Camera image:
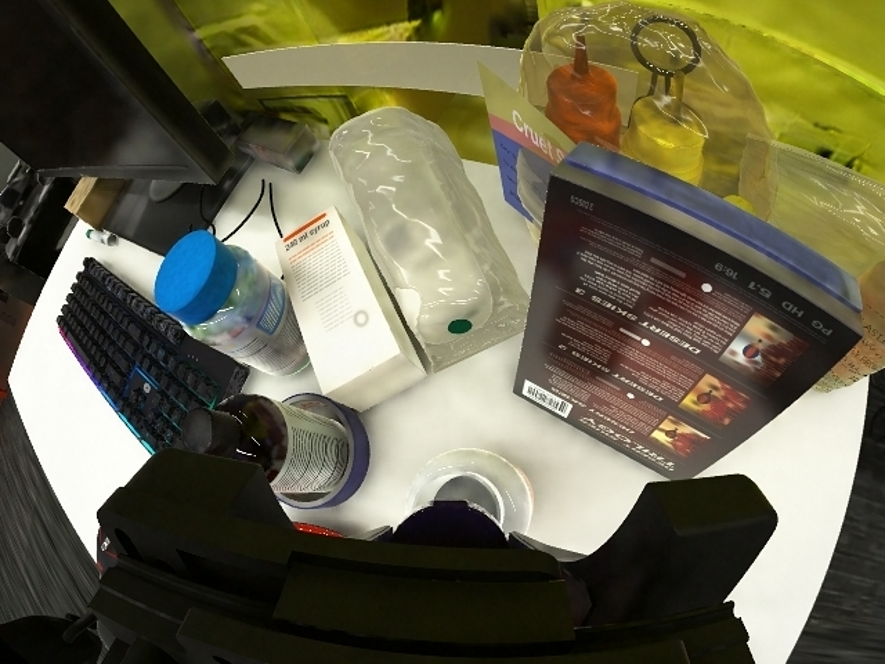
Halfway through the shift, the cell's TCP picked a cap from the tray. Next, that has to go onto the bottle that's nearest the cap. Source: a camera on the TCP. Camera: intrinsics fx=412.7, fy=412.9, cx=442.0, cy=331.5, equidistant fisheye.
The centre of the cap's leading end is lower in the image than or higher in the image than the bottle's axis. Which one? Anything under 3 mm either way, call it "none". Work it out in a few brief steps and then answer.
Leading end at (449, 554), bottle at (455, 514)
Gap along the axis ≈ 13.8 mm
Pushed straight on, it lands at (456, 548)
Its miss has a component of 33.9 px toward the bottom of the picture
Scale that way ≈ 2.22 px/mm
Offset = 33.9 / 2.22 = 15.3 mm
Final answer: lower

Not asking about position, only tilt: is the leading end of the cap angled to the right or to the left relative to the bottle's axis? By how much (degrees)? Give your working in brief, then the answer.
Leading end at (449, 554)
10 mm back along its center line: (448, 560)
If it were straight, that would be at (443, 558)
The difference has a component of 5.3 px to the right
At about 2.6 px/mm, that's 5.3 / 2.6 = 2.0 mm
Its back end leans asin(2.0 / 10) = 12° that way, so its leading end points to the left
Final answer: 12° left

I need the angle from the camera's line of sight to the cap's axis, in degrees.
15

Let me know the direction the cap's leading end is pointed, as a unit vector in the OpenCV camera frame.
[0.03, 0.27, 0.96]

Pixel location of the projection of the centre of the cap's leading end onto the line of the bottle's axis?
(448, 517)

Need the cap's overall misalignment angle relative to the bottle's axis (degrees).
13
